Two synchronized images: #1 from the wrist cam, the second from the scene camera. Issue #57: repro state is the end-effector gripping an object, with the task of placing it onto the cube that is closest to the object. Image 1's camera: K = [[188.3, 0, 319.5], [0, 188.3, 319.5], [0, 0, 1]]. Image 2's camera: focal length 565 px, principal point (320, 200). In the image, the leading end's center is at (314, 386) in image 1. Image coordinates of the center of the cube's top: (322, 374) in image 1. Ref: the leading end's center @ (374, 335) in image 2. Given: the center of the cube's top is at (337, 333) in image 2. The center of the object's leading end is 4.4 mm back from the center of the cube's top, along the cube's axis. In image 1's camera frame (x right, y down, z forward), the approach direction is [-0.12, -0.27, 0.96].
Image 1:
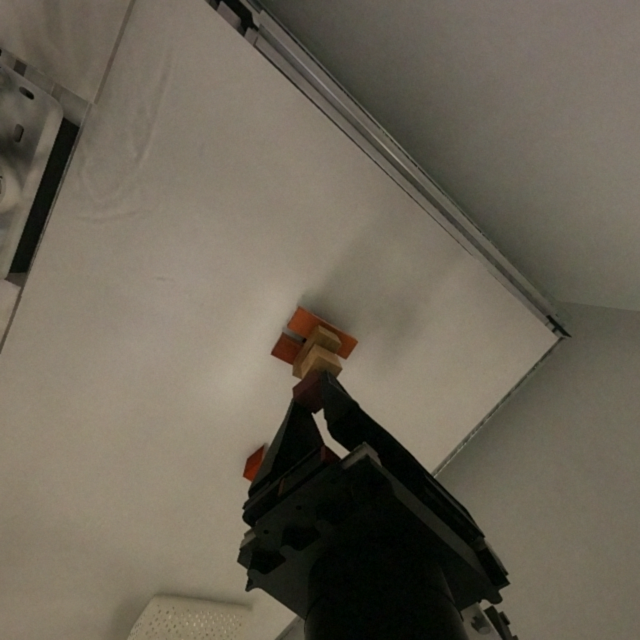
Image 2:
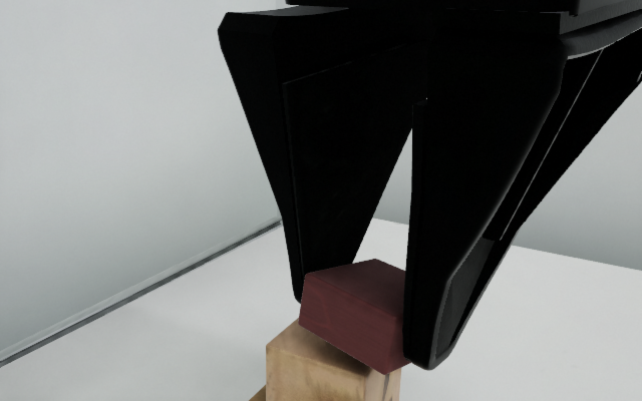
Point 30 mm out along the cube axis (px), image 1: (327, 395)
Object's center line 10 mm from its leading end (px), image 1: (315, 394)
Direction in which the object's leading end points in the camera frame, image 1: [-0.18, -0.39, 0.90]
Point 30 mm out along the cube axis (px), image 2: (340, 231)
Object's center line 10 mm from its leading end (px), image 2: (381, 300)
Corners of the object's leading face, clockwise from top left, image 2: (296, 325), (367, 303), (451, 345), (384, 377)
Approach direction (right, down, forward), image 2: [-0.02, 0.96, 0.29]
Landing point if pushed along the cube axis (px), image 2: (373, 350)
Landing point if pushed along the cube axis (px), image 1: (313, 383)
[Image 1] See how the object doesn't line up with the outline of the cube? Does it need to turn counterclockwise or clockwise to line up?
counterclockwise
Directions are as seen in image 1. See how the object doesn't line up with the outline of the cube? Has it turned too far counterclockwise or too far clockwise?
clockwise
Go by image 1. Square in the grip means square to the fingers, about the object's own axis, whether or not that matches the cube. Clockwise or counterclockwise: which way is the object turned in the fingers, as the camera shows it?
clockwise
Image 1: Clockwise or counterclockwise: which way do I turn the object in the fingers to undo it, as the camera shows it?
counterclockwise
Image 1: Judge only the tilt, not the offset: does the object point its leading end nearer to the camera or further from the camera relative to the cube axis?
Nearer
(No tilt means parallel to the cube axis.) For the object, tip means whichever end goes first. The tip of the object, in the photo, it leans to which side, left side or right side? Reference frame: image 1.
left
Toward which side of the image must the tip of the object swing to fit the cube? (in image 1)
Right
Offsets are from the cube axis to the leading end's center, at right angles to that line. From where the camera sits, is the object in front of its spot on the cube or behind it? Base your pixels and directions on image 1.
behind
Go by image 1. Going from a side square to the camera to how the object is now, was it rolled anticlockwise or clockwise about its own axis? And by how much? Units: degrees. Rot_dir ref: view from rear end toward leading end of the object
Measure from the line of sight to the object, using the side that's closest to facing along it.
32.0° anticlockwise
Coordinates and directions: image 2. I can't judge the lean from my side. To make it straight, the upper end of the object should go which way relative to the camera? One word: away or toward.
toward
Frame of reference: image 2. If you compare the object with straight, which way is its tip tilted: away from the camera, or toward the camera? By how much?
Toward the camera, 4.5 degrees
